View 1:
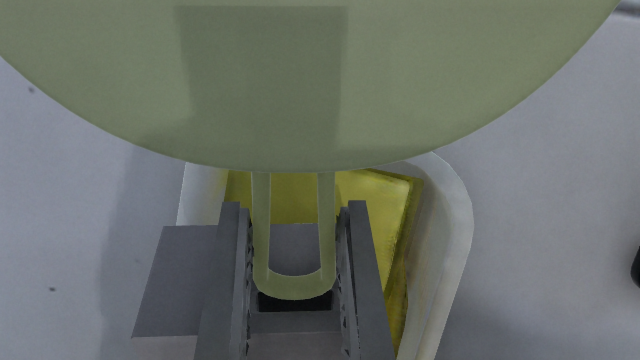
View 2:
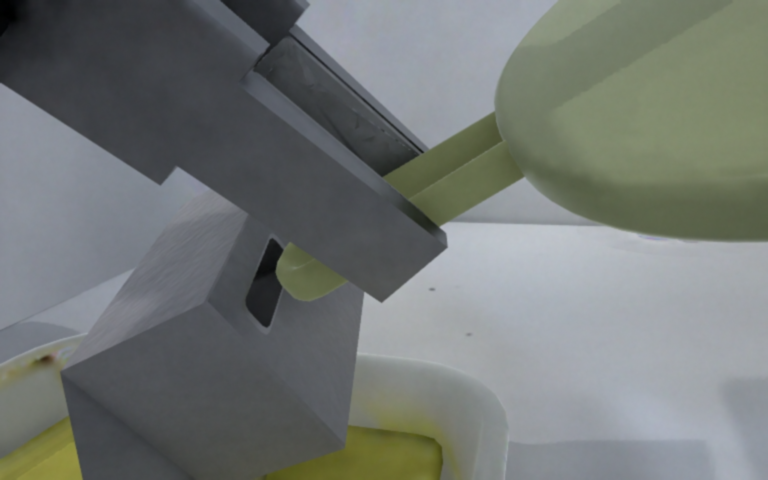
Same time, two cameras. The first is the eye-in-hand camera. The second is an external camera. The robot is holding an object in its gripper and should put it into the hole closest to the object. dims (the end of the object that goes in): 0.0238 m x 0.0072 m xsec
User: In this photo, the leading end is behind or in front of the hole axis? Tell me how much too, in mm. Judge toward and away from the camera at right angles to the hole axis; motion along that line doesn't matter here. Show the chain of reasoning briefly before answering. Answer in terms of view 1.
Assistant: View 1: leading end at (295, 292), hole at (295, 300)
View 2: leading end at (285, 273), hole at (269, 279)
Let g be the gap along the axis, d the offset away from view 1's camera, and s the offset to the right in view 1
s ≈ -0.1 mm
In view 1 it looks 2.5 mm out along the axis: 0.6 g + 0.8 d = 2.5
In view 2 it looks 3.5 mm out along the axis: 0.86 g + 0.23 d - 0.46 s = 3.5
Solving: g = 4.0 mm, d = 0.1 mm
Answer: behind, 0.1 mm
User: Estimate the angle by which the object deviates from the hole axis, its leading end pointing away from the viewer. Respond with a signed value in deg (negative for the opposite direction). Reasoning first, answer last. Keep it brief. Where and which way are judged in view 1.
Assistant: If it were straight, the object would be seen about 38° from end-on
It's seen about 33° from end-on
Its tail end leans 38 - 33 = 5° toward the viewer, so its leading end points away from the viewer
Answer: 5
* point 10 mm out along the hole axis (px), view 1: (295, 279)
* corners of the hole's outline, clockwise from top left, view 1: (256, 291), (333, 289), (336, 310), (254, 312)
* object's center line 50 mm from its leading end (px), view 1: (292, 170)
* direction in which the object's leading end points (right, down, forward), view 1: [-0.03, 0.72, 0.69]
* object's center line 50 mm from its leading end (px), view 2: (495, 149)
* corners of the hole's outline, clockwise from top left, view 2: (271, 235), (291, 259), (267, 331), (243, 304)
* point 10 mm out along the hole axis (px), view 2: (308, 261)
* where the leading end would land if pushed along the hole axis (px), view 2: (270, 280)
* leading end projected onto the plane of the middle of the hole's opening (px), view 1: (295, 299)
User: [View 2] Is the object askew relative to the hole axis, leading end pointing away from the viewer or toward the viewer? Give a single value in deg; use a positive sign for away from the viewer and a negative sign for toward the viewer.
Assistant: 2
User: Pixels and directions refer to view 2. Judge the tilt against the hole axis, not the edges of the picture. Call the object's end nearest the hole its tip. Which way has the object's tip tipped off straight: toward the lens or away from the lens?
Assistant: Away from the lens, by 2°.
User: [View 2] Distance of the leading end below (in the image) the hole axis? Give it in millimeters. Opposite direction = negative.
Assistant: 0.2
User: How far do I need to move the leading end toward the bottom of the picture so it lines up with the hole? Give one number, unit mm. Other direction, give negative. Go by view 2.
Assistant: -0.2
